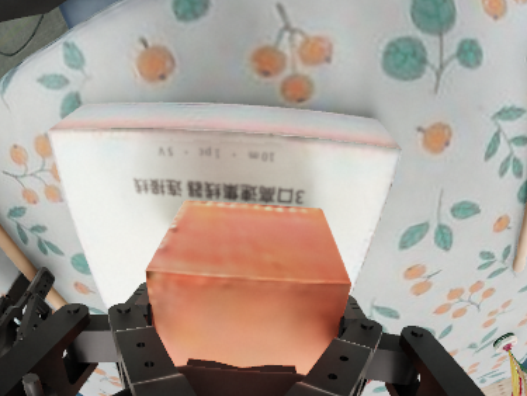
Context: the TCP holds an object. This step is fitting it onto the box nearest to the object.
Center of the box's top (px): (215, 251)
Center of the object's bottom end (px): (250, 258)
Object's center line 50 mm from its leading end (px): (245, 319)
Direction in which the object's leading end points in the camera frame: [0.05, -0.43, 0.90]
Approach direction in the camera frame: [0.06, -0.60, 0.79]
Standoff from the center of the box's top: 21.4 mm
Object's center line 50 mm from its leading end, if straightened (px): (244, 333)
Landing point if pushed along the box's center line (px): (251, 234)
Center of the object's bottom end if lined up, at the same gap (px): (211, 275)
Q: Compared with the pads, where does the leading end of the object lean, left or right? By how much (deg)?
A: 0 deg
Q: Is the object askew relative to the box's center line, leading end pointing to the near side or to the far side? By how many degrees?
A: Far side, 12 deg
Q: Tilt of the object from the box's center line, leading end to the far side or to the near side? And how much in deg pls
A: Far side, 12 deg
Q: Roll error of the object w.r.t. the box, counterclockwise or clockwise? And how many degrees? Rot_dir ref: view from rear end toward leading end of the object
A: Counterclockwise, 1 deg
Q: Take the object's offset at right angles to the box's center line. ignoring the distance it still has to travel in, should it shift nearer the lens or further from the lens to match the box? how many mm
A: further from the lens, 18.6 mm
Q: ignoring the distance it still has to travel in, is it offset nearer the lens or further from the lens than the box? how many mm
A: nearer the lens, 18.6 mm
